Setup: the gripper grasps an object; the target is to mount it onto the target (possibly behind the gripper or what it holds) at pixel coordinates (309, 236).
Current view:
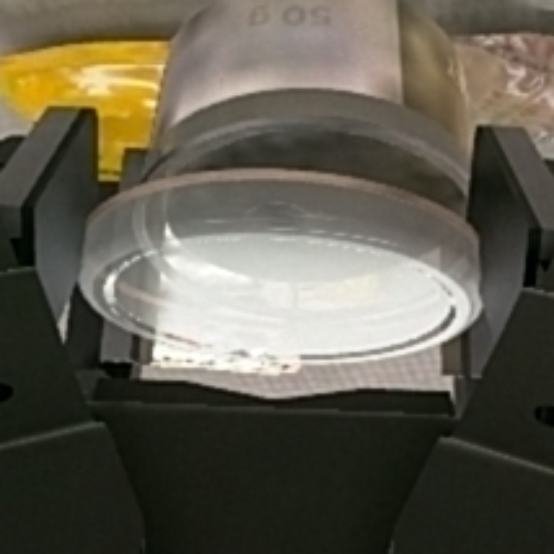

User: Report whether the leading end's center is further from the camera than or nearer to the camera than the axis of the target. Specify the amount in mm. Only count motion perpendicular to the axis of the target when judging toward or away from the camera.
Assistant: nearer, 5.5 mm

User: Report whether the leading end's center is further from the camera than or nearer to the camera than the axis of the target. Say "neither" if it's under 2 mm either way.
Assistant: nearer

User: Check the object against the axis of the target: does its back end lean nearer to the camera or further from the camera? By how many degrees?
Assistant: further, 10 degrees

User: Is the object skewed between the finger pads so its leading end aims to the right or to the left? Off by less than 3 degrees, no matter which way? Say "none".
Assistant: none

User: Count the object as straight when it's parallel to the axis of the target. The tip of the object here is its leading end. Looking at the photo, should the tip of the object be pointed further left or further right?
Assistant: It should be pointed further left.

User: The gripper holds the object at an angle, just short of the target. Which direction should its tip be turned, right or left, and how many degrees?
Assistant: Left, 2 degrees
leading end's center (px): (283, 257)
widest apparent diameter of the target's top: 356 px
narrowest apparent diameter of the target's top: 200 px
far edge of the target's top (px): (306, 324)
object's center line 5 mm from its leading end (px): (281, 288)
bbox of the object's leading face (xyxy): [80, 167, 487, 323]
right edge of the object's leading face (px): (485, 267)
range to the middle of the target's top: 17.4 cm
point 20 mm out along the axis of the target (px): (307, 350)
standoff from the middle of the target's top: 7.4 mm
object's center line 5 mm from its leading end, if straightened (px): (282, 286)
